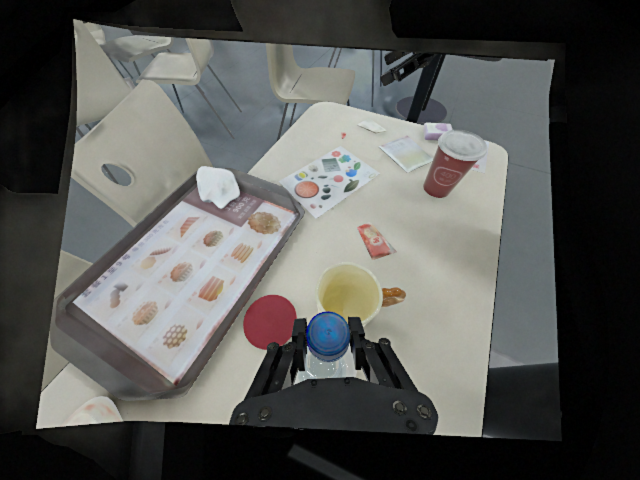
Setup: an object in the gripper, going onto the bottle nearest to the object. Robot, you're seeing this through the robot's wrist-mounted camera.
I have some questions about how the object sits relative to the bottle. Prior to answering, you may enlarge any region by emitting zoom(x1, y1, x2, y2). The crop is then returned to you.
zoom(280, 290, 380, 390)
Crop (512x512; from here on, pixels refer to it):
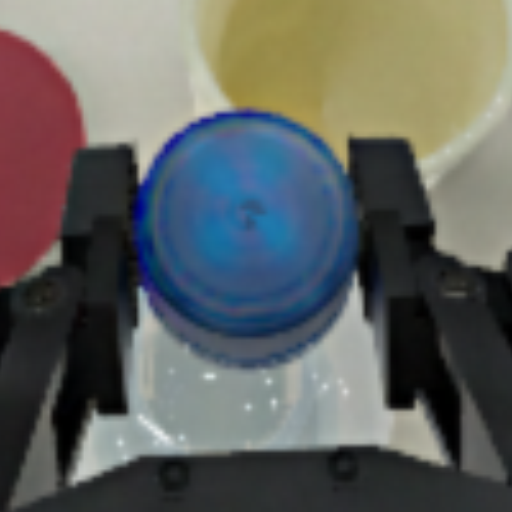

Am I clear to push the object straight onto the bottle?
No. Tilt the object's tail end 10° down in the image, pivoting on its leading end. Move the object 4 mm left and 12 mm down in the image. Then guide it straight on.
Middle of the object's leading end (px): (246, 254)
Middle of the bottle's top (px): (220, 358)
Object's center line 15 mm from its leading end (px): (246, 217)
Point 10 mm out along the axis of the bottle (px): (221, 352)
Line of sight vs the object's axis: 18°

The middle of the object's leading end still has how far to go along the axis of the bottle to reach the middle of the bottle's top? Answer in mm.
Hard to tell from nearly end-on: roughly 8 to 30 mm. A side view would settle it.
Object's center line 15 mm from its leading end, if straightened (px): (249, 237)
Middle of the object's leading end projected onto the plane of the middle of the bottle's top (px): (242, 273)
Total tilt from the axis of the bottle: 10°
